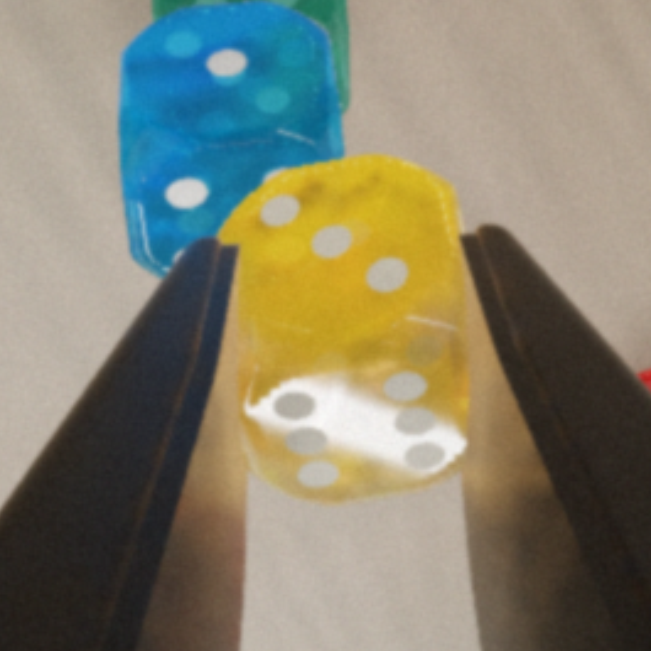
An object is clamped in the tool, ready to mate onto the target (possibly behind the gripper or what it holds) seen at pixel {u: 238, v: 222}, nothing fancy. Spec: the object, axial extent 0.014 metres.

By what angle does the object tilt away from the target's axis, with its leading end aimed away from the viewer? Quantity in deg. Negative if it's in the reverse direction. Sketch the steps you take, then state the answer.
If it were straight, the object would be seen about 48° from end-on
It's seen about 47° from end-on
Its rear end leans 48 - 47 = 1° toward the viewer, so its leading end points away from the viewer
So: 1

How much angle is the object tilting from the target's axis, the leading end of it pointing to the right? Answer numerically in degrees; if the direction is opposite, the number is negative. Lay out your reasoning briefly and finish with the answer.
Leading end at (352, 231)
10 mm back along its center line: (358, 368)
If it were straight, that would be at (373, 368)
The difference has a component of 15.5 px to the left
At about 17.86 px/mm, that's 15.5 / 17.86 = 0.9 mm
Its rear end leans asin(0.9 / 10) = 5° that way, so its leading end points to the right
So: 5

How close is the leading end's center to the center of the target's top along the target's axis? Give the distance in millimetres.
2.2 mm

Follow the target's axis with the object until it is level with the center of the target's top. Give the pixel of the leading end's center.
(348, 205)
